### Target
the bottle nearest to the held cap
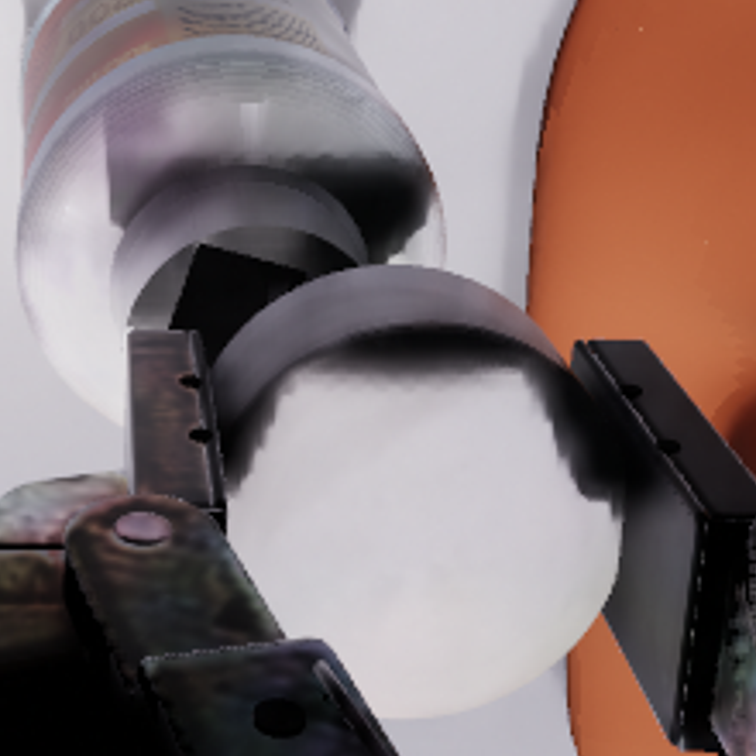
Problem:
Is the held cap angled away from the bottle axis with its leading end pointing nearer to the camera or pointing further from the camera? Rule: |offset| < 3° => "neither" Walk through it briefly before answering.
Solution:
Leading end at (385, 452)
10 mm back along its center line: (405, 500)
If it were straight, that would be at (406, 510)
The difference has a component of 9.4 px nearer to the camera
At about 9.19 px/mm, that's 9.4 / 9.19 = 1.0 mm
Its rear end leans asin(1.0 / 10) = 6° that way, so its leading end points further from the camera
Answer: further
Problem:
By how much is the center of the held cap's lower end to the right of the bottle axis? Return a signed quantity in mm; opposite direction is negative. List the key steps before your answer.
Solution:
Leading end at (385, 452), bottle at (255, 347)
Gap along the axis ≈ 29.6 mm
Pushed straight on, it lands at (334, 315)
Its miss has a component of 84.3 px to the right
Scale that way ≈ 8.67 px/mm
Offset = 84.3 / 8.67 = 9.7 mm
Answer: 9.7
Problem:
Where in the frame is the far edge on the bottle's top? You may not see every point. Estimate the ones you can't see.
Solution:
(292, 458)
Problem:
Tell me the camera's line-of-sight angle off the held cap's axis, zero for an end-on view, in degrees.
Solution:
28°
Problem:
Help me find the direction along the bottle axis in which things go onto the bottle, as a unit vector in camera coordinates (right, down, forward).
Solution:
[-0.06, -0.32, 0.95]
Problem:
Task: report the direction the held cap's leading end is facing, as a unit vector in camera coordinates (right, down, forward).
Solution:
[-0.04, -0.22, 0.98]
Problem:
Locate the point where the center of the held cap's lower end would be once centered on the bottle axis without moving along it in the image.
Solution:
(293, 489)
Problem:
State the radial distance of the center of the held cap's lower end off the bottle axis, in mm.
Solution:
9.8 mm
